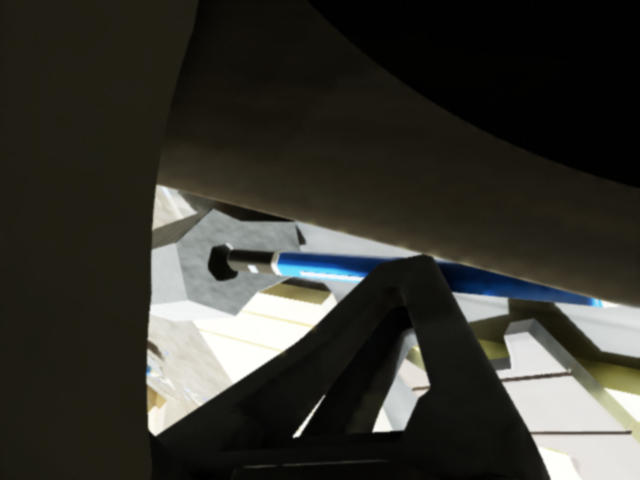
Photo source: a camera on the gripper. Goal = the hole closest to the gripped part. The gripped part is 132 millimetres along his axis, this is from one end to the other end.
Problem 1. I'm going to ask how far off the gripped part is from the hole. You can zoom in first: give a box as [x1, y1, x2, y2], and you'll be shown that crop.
[160, 190, 280, 310]
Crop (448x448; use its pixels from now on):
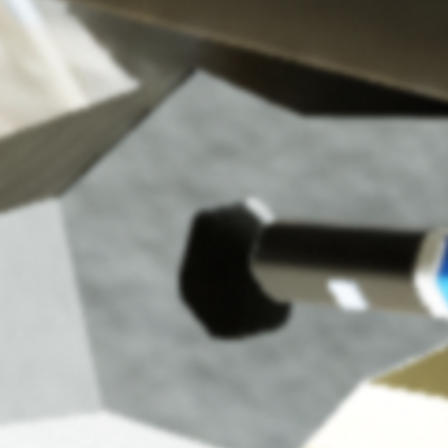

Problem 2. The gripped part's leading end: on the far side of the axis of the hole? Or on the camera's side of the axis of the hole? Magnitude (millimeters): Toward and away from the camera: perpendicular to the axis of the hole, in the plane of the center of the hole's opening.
camera's side, 2 mm

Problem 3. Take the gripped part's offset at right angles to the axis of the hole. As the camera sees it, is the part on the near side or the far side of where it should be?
the near side

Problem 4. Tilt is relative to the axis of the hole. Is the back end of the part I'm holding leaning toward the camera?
No.
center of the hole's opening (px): (240, 270)
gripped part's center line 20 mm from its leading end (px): (424, 268)
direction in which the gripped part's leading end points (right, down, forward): [-0.73, -0.03, 0.68]
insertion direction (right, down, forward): [-0.63, 0.13, 0.77]
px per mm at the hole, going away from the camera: 9.2
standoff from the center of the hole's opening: 9 mm
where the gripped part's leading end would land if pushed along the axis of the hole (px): (224, 267)
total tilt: 12°
